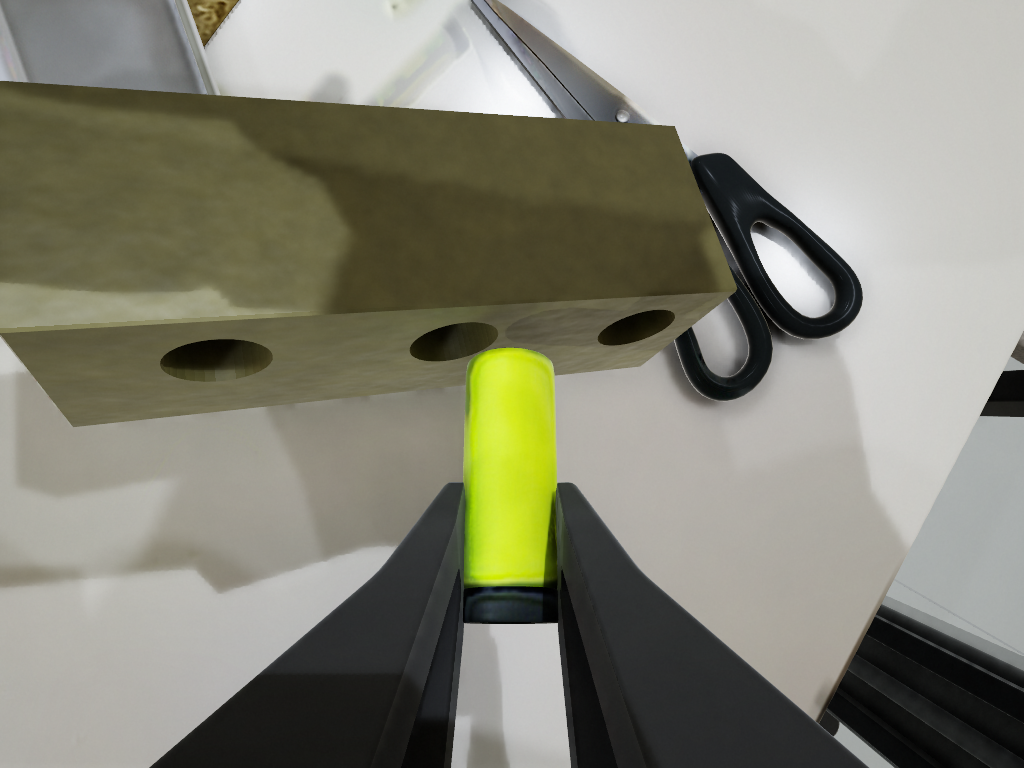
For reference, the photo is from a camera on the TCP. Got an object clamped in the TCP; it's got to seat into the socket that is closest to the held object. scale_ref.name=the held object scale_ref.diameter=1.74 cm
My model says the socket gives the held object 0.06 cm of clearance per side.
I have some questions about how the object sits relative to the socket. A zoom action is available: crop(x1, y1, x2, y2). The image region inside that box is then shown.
crop(230, 170, 770, 710)
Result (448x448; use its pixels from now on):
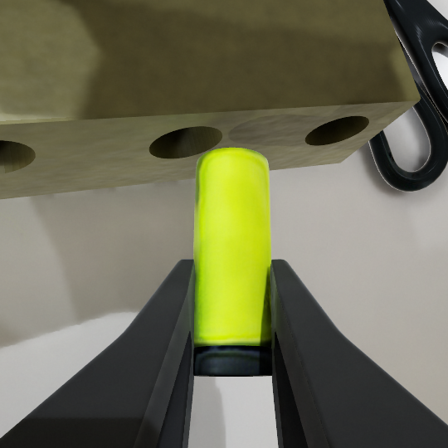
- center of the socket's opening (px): (186, 143)
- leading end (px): (232, 160)
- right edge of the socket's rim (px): (222, 134)
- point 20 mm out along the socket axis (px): (203, 219)
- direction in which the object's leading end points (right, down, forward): [0.00, -0.93, 0.36]
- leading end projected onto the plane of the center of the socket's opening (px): (224, 127)
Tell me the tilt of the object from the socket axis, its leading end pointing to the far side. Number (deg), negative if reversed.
3
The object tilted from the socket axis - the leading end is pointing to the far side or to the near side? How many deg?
3° to the far side
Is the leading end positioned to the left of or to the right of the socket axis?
right
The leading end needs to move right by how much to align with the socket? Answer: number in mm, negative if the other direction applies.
-10
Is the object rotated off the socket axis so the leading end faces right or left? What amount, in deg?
13° right
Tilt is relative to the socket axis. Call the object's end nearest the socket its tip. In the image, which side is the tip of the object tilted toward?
Right
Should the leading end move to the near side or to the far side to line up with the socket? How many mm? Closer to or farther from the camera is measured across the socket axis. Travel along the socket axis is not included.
4 mm to the far side
